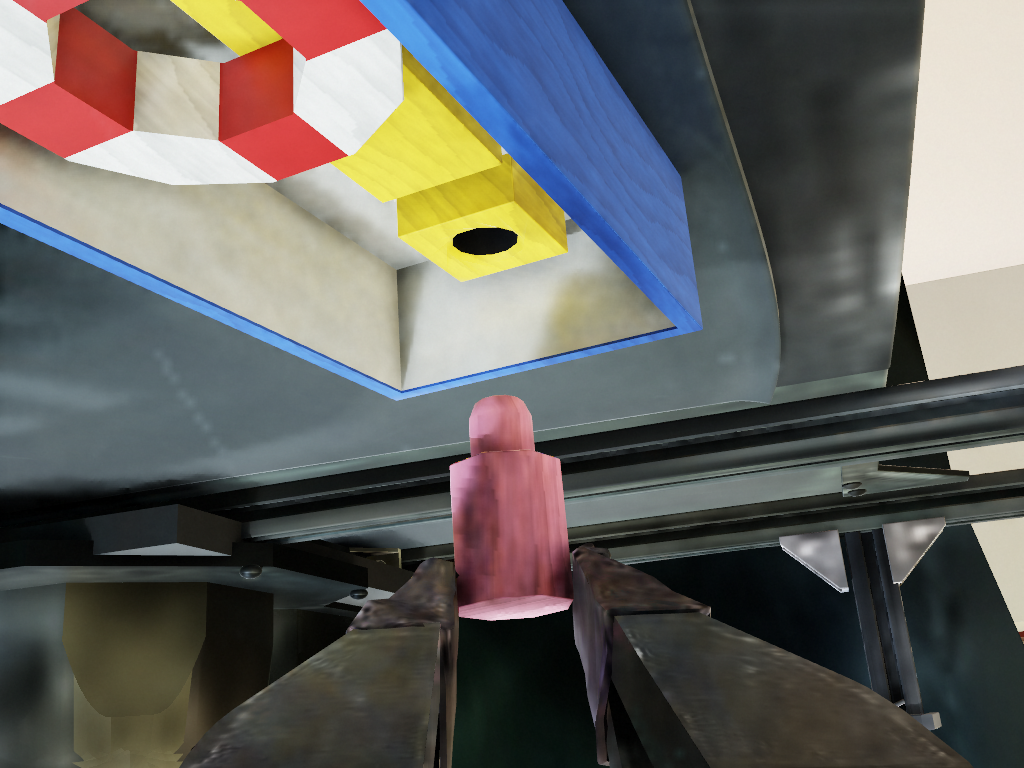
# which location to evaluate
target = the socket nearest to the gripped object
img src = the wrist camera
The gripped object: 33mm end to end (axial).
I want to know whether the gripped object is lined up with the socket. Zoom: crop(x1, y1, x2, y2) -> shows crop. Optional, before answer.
crop(90, 10, 720, 640)
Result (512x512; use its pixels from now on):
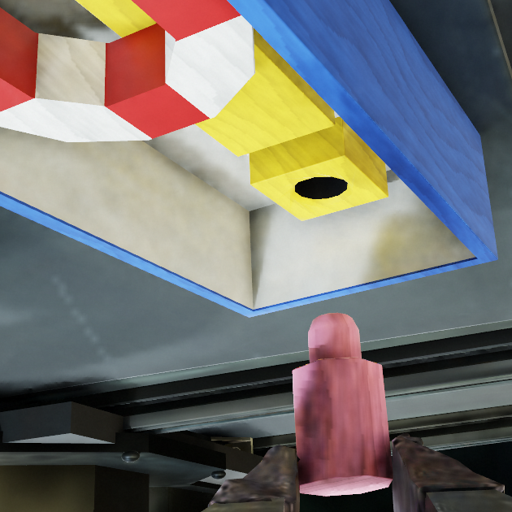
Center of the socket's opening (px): [321, 191]
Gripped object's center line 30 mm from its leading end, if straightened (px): [343, 472]
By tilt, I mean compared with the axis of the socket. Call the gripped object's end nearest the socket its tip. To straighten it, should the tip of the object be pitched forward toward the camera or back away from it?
The tip should be pitched forward toward the camera.
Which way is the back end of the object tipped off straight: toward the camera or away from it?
The back end is tipped toward the camera.
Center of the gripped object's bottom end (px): [332, 319]
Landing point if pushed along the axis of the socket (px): [322, 187]
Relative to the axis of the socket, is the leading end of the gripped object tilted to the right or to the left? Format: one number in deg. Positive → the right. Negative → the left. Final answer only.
0
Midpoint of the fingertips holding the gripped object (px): [343, 464]
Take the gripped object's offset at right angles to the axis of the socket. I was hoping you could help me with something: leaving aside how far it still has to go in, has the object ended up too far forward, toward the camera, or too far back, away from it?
forward
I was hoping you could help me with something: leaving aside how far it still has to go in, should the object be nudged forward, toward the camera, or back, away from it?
back
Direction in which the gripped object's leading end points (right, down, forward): [-0.08, -0.92, 0.39]
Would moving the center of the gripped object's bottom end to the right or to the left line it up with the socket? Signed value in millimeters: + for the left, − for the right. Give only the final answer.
+0.3
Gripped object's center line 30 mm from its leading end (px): [344, 470]
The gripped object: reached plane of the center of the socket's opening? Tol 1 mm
No
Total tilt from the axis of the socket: 5°
